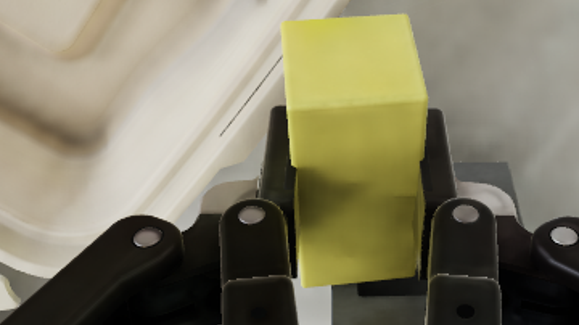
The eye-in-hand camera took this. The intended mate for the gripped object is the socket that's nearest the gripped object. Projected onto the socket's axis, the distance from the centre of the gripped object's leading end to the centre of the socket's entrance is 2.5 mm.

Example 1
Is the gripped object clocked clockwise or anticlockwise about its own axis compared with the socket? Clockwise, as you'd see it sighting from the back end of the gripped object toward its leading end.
Anticlockwise
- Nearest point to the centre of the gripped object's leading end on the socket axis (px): [414, 244]
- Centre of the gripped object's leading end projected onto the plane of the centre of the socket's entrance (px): [353, 245]
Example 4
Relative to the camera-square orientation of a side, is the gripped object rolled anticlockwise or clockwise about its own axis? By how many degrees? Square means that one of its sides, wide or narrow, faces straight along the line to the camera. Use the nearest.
Anticlockwise, 6°
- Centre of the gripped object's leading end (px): [353, 238]
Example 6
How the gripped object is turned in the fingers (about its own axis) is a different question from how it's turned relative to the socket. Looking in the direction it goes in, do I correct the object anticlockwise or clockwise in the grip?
clockwise
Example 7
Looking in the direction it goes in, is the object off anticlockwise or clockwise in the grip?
anticlockwise
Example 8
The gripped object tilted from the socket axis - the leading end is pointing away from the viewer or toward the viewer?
Away
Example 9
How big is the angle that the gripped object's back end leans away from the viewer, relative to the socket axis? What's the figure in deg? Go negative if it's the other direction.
-7
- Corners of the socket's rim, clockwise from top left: [355, 212], [463, 211], [477, 294], [357, 297]
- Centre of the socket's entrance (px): [413, 251]
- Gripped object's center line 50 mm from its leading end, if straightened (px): [354, 76]
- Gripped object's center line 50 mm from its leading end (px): [351, 93]
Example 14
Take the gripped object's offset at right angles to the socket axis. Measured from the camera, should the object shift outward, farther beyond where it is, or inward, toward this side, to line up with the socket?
Inward
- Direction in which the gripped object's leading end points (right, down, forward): [-0.05, 0.71, 0.70]
